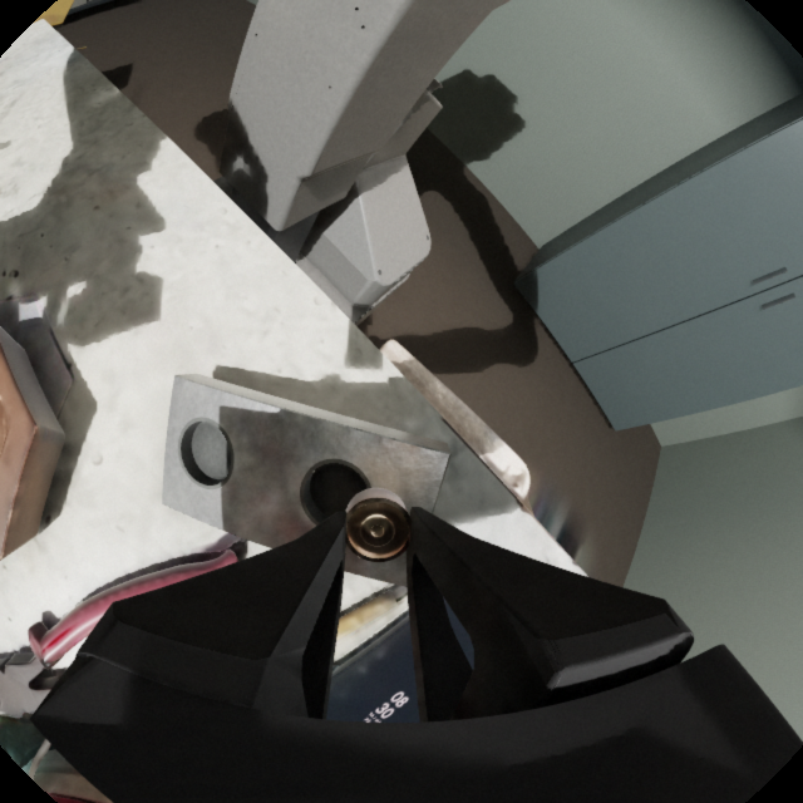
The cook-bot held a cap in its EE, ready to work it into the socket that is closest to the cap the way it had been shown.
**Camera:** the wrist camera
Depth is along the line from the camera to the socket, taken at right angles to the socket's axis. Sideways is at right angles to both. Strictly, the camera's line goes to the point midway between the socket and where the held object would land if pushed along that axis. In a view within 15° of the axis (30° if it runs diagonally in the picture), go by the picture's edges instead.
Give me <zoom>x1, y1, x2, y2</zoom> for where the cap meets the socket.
<zoom>220, 370, 450, 600</zoom>
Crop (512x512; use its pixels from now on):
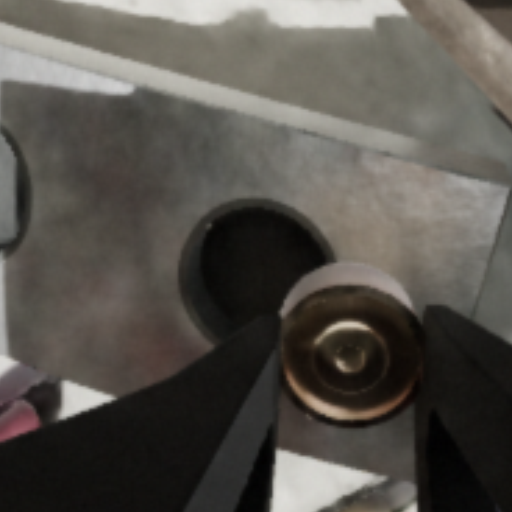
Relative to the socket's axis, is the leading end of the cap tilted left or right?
left
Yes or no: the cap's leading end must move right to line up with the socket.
no
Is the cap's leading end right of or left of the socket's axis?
right
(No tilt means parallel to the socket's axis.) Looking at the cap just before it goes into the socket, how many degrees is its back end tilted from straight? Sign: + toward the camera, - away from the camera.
+3°
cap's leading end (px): x=348, y=330
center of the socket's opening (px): x=258, y=283
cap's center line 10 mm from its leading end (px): x=347, y=360
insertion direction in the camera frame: [0.03, -0.10, 0.99]
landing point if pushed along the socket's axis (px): x=357, y=289
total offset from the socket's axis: 16 mm
